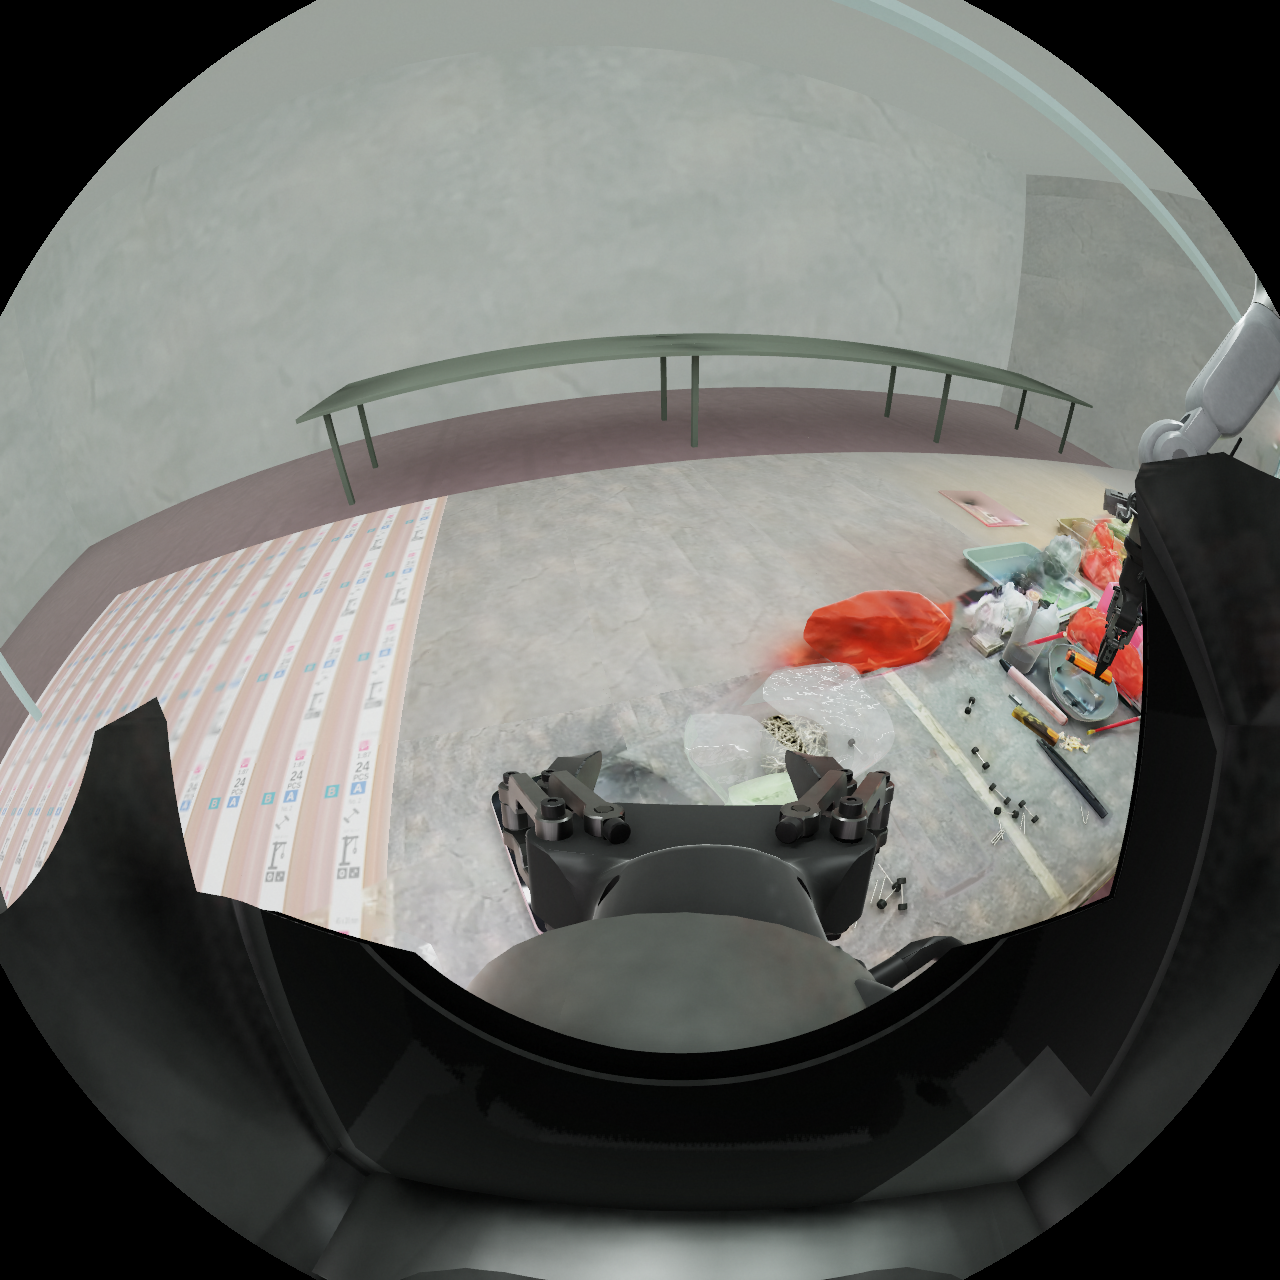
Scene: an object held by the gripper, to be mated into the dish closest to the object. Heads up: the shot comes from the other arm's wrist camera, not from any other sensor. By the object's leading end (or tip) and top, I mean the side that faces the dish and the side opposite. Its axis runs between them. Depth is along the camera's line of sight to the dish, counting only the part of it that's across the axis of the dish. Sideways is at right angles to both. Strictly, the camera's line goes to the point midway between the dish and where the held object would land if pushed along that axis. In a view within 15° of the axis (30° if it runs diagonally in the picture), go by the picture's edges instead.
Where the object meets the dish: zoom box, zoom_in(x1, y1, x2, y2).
zoom_in(1030, 610, 1180, 760)
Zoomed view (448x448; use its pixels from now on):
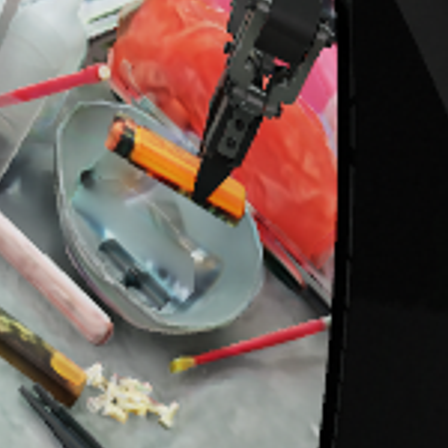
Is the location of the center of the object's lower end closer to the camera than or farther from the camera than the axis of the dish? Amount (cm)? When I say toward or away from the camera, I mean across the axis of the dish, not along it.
Can't tell exactly from this view: probably between 1.10 cm closer and 0.20 cm farther. I'd look again from closer, or from another side.
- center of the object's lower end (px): (172, 176)
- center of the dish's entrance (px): (156, 208)
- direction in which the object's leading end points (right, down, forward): [0.04, 0.77, 0.64]
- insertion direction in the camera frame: [0.04, 0.78, 0.63]
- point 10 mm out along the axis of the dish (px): (165, 192)
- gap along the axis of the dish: 1.99 cm
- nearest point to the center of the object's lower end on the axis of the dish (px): (175, 177)
